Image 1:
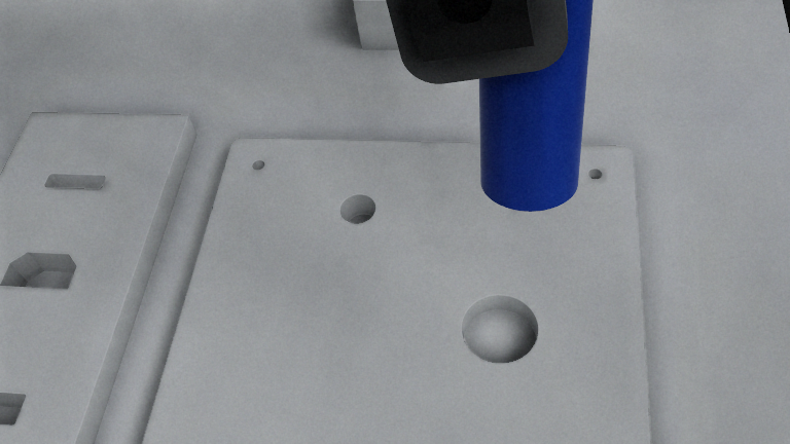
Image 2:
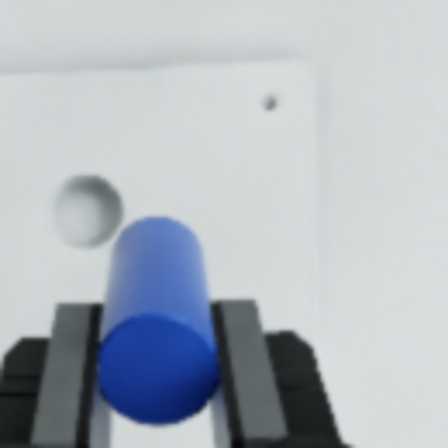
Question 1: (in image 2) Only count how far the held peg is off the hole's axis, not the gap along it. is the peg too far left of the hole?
no

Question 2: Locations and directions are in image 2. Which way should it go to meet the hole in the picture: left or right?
Left

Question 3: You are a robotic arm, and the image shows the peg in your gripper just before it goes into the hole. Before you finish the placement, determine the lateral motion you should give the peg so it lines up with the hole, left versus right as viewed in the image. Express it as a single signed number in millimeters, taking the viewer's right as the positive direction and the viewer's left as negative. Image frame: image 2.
-1.4 mm

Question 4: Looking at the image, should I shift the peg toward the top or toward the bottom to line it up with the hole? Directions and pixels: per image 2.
Shift it toward the bottom of the image.

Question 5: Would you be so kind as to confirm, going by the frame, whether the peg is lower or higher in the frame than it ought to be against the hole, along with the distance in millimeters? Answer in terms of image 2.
Higher, 4.9 mm

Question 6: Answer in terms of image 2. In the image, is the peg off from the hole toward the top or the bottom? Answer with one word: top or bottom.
top

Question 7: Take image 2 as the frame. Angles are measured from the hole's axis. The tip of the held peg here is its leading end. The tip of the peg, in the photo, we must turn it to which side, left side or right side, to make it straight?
left
